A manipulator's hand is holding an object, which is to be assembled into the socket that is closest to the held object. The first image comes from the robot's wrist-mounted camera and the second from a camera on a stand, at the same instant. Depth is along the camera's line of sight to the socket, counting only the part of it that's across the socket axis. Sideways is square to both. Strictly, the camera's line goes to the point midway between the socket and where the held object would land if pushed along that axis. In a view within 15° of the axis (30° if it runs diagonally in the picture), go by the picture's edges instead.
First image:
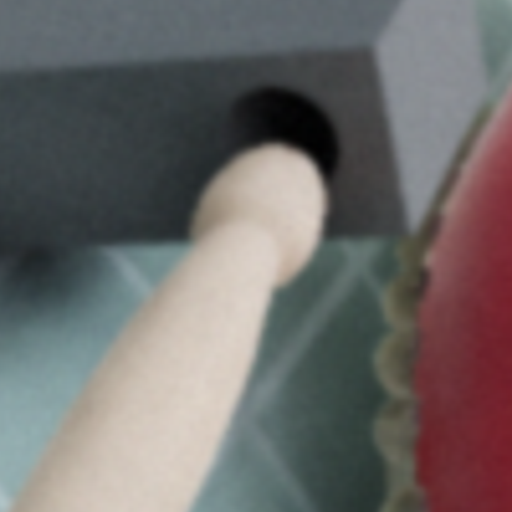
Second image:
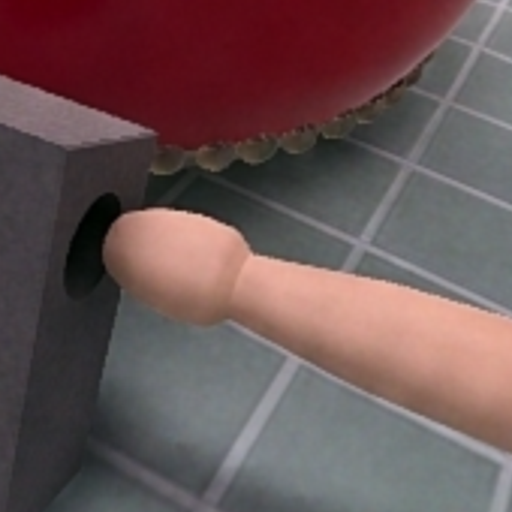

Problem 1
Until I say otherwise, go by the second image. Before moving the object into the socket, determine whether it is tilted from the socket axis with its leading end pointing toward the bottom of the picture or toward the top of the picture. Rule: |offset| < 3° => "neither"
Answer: neither
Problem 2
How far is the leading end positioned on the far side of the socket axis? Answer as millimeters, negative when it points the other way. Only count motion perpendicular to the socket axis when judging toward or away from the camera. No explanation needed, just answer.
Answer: 2.8
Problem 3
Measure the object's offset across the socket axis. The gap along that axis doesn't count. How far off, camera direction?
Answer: 2.8 mm too far from the camera.
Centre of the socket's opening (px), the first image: x=278, y=143
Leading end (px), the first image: x=286, y=170
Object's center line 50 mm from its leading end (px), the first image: x=149, y=419
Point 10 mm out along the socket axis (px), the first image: x=251, y=187
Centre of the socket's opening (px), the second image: x=94, y=247
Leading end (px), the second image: x=111, y=240
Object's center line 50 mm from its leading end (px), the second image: x=476, y=373
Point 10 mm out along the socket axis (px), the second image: x=164, y=275
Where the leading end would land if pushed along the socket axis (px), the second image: x=107, y=238
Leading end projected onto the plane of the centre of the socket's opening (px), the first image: x=288, y=167
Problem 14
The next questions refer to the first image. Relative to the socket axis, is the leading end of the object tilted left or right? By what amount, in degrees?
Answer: Left, 1°
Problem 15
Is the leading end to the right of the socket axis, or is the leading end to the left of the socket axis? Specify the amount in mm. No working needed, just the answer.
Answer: Right, 2.4 mm
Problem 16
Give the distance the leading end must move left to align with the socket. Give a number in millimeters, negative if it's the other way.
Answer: 2.4
